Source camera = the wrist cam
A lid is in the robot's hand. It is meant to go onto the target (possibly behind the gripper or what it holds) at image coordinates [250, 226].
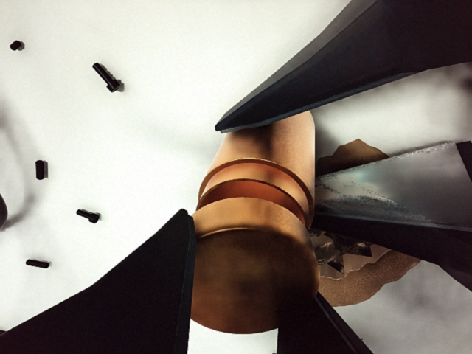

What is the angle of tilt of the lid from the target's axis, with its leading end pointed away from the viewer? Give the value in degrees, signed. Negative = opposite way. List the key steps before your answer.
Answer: If it were straight, the lid would be seen about 47° from end-on
It's seen about 42° from end-on
Its rear end leans 47 - 42 = 5° toward the viewer, so its leading end points away from the viewer
Answer: 5
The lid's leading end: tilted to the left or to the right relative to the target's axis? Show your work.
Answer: Leading end at [242, 254]
10 mm back along its center line: [243, 286]
If it were straight, that would be at [234, 287]
The difference has a component of 8.0 px to the right
At about 4.61 px/mm, that's 8.0 / 4.61 = 1.7 mm
Its rear end leans asin(1.7 / 10) = 10° that way, so its leading end points to the left
Answer: Left
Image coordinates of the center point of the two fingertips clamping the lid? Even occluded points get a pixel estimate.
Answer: [241, 254]
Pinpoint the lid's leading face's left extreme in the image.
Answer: [174, 245]
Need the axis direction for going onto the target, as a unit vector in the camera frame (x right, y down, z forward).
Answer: [0.19, -0.54, 0.82]
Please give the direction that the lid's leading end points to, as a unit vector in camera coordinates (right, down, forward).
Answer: [0.01, -0.49, 0.87]
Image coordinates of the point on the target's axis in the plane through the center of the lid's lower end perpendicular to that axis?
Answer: [243, 253]
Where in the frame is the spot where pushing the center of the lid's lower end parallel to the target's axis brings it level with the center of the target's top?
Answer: [249, 227]
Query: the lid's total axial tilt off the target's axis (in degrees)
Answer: 11°
